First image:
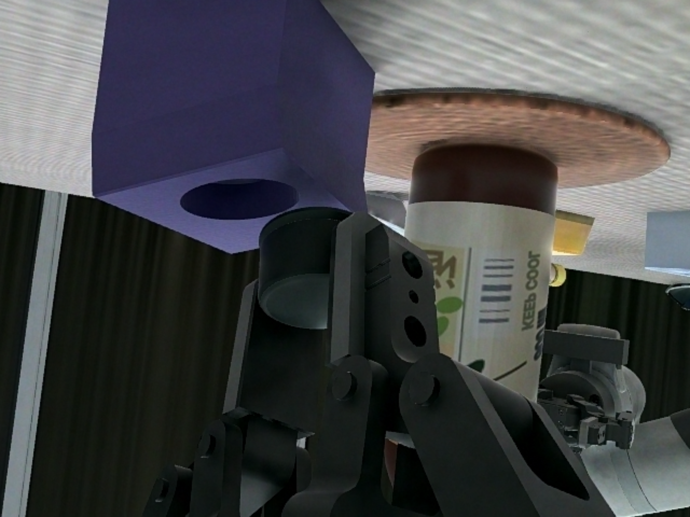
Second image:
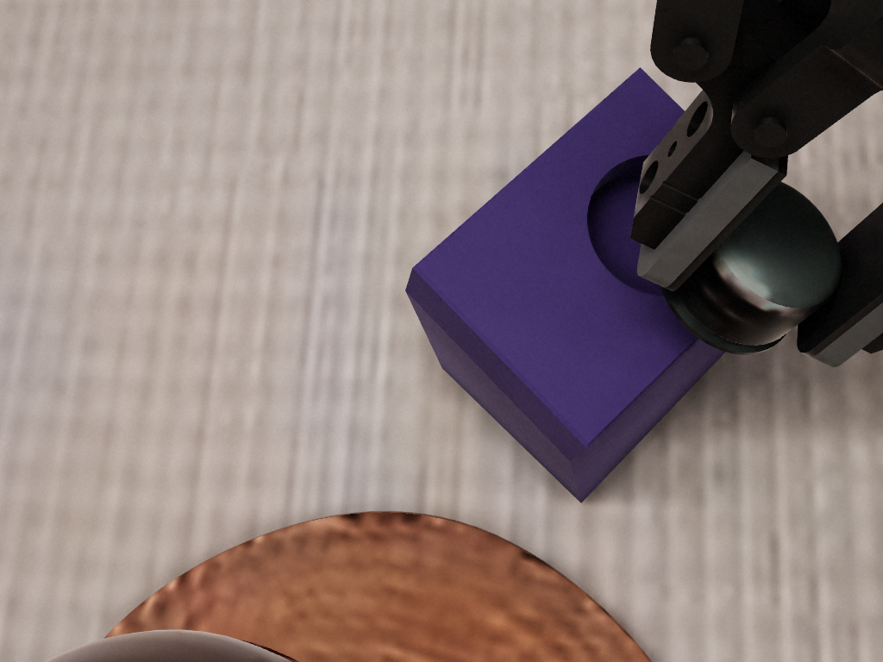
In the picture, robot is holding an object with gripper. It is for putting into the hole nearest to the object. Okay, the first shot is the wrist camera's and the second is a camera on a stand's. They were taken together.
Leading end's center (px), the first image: (318, 242)
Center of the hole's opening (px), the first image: (241, 201)
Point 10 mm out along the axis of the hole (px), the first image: (243, 238)
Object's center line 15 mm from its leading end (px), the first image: (318, 294)
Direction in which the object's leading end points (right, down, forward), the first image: [-0.03, -0.84, 0.54]
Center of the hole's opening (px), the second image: (660, 224)
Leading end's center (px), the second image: (725, 284)
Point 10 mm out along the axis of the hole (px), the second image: (674, 207)
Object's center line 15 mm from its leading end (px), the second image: (769, 246)
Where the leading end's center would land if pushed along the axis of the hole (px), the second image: (704, 304)
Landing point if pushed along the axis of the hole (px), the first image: (312, 193)
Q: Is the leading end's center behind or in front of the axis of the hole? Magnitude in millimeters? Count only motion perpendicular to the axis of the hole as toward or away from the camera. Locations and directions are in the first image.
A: In front, 1.7 mm
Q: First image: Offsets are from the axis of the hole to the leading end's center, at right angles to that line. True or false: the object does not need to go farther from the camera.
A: False
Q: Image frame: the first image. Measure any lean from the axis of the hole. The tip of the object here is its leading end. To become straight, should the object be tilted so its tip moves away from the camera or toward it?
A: It should be tilted so its tip moves toward the camera.
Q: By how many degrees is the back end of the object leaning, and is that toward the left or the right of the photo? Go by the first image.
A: 6°, toward the left.
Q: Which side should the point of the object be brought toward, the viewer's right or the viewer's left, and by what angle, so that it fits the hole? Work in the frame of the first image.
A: The viewer's left, 6°
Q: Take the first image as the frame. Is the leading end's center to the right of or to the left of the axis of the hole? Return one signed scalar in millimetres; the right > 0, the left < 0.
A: 18.5
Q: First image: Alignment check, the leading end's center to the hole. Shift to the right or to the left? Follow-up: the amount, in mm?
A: Left, 18.5 mm
